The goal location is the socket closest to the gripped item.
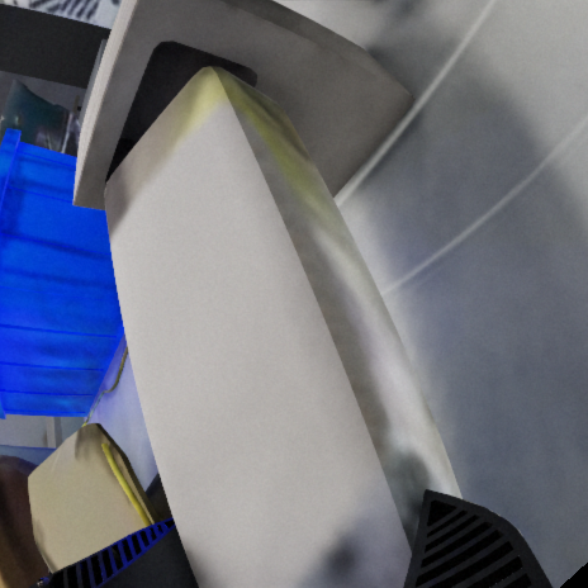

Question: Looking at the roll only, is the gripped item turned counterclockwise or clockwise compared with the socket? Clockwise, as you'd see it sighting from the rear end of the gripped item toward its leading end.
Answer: Clockwise
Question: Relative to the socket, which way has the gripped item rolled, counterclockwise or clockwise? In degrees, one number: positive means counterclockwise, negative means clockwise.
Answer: -14
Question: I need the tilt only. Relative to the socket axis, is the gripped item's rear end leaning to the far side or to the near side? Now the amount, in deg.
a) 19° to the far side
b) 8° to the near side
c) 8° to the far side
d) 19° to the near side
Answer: c
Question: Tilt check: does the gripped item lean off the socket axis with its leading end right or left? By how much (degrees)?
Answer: 3° left
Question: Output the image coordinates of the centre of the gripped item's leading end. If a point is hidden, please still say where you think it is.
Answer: (185, 140)
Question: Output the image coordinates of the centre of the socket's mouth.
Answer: (174, 134)
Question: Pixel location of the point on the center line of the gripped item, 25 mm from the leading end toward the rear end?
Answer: (205, 205)
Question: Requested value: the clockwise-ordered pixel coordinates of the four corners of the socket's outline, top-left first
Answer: (158, 36), (263, 72), (186, 203), (102, 189)
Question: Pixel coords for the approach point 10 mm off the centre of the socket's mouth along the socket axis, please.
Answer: (178, 154)
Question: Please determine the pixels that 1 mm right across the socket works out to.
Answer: 3.1
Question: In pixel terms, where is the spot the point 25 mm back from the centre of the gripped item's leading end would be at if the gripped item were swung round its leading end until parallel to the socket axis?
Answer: (199, 199)
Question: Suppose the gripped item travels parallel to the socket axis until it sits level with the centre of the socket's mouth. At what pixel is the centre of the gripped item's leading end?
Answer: (184, 133)
